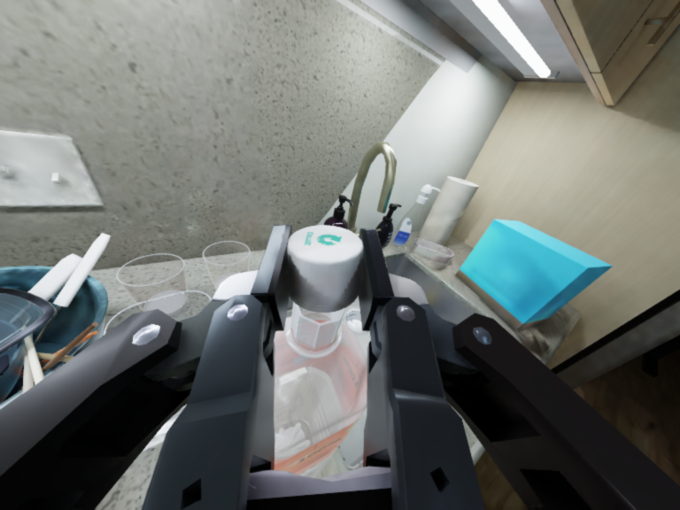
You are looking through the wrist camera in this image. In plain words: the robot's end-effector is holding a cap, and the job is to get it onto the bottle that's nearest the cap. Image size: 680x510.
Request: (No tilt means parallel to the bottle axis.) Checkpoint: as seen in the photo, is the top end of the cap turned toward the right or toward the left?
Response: left

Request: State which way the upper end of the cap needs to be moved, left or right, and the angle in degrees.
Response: Right, 8 degrees

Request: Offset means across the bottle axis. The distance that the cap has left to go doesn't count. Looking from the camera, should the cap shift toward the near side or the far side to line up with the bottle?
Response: Far side
